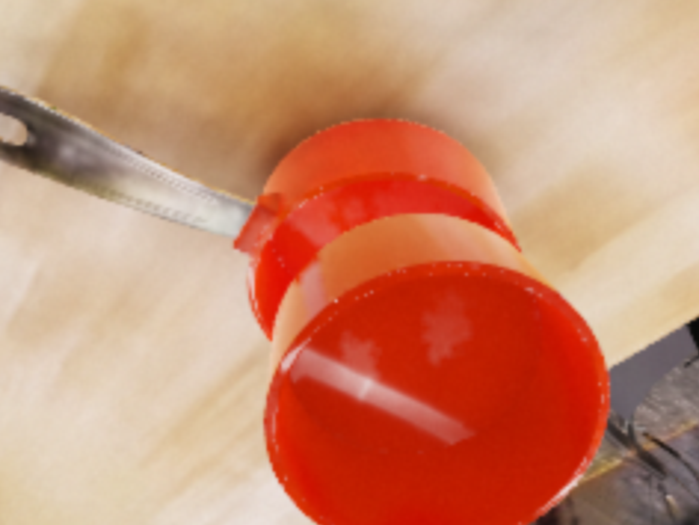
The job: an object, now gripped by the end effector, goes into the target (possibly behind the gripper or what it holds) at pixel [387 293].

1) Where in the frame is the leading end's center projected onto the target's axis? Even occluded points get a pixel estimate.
[395, 389]

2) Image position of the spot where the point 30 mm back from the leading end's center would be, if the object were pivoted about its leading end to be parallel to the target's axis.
[425, 456]

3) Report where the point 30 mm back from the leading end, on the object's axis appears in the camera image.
[442, 422]

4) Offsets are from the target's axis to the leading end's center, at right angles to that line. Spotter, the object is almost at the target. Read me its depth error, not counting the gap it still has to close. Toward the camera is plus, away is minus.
+13.6 mm

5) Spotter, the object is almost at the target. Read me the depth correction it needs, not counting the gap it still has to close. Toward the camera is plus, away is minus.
-13.6 mm

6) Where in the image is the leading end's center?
[414, 344]

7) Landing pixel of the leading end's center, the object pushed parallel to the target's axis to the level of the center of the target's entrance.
[402, 250]

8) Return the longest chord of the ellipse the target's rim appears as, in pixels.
262 px

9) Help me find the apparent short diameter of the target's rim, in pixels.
202 px

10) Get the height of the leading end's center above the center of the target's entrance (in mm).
34.6 mm

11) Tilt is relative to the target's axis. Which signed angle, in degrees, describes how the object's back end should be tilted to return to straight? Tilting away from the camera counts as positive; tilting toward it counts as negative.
+15°

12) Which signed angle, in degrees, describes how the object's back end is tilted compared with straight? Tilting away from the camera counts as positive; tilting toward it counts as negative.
-15°

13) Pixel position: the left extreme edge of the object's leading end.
[275, 364]

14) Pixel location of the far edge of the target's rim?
[397, 382]

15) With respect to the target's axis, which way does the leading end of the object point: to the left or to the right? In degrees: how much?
left, 6°

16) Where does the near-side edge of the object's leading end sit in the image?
[396, 212]

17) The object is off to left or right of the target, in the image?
Right

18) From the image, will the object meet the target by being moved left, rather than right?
Yes
